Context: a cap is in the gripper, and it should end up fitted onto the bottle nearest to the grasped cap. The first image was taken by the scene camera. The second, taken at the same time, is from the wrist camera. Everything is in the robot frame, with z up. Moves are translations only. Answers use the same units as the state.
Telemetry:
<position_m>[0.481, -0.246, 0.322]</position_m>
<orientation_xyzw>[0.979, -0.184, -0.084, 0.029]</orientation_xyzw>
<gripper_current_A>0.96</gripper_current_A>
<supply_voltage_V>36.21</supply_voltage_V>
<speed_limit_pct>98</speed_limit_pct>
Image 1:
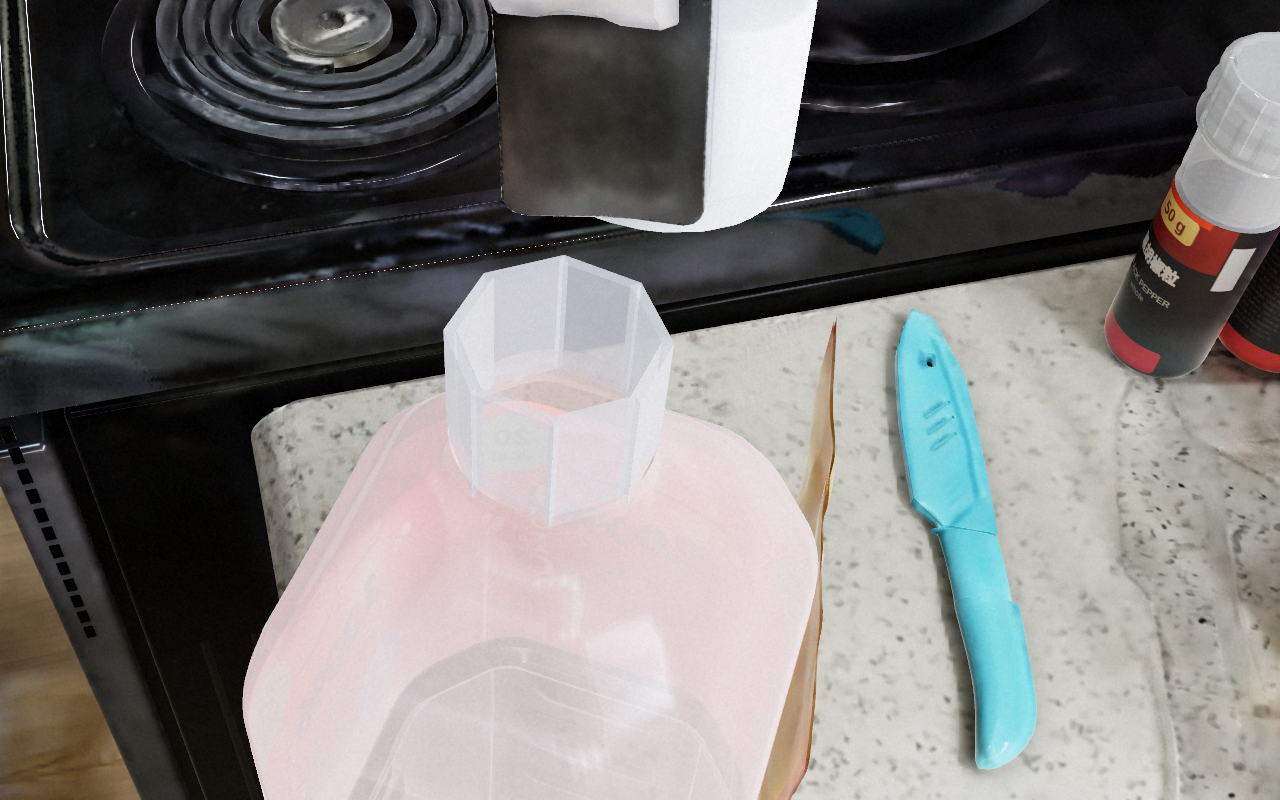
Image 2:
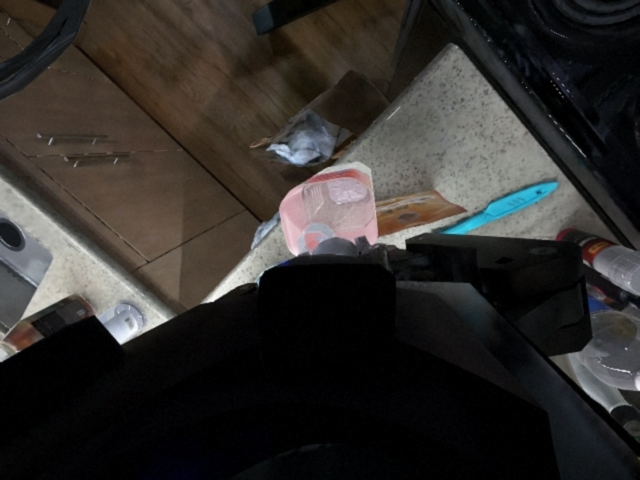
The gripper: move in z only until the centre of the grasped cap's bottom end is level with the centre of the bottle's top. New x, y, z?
[0.481, -0.246, 0.305]

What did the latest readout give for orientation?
[0.979, -0.184, -0.084, 0.029]

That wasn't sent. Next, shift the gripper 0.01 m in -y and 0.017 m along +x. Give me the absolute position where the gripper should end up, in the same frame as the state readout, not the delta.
[0.498, -0.256, 0.322]
